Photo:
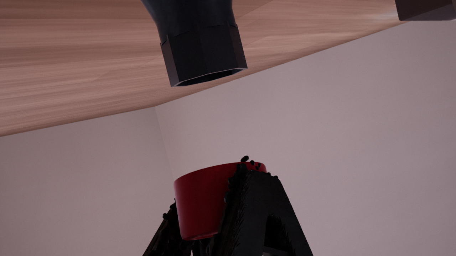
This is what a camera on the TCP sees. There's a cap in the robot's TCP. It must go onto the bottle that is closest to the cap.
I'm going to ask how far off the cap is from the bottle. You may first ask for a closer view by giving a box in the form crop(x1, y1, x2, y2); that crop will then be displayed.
crop(160, 50, 360, 250)
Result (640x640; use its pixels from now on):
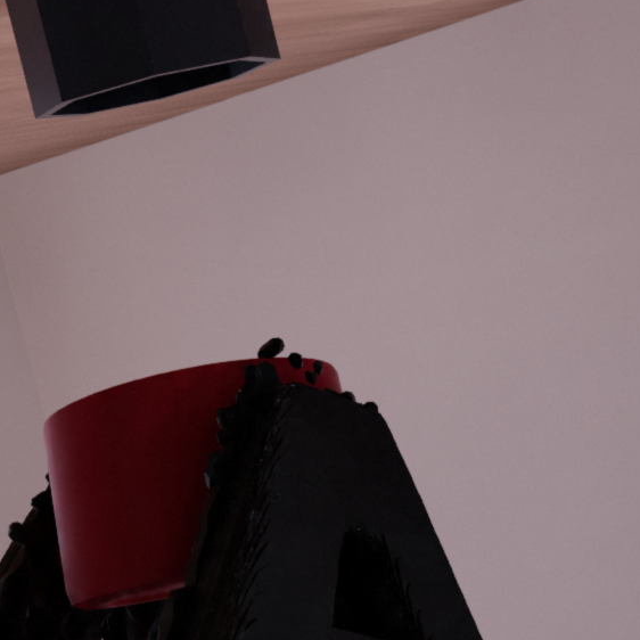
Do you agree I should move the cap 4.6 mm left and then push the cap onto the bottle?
No. That move goes the wrong way. Swing the cap's tail end 3° right and 21° farther from the camera, pivoting on its leading end. Shift the cap 4.6 mm right. Then slide it straight on.
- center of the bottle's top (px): (158, 89)
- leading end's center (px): (190, 400)
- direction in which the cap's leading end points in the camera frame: [-0.19, -0.93, 0.32]
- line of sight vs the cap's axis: 78°
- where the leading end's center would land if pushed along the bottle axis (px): (115, 99)
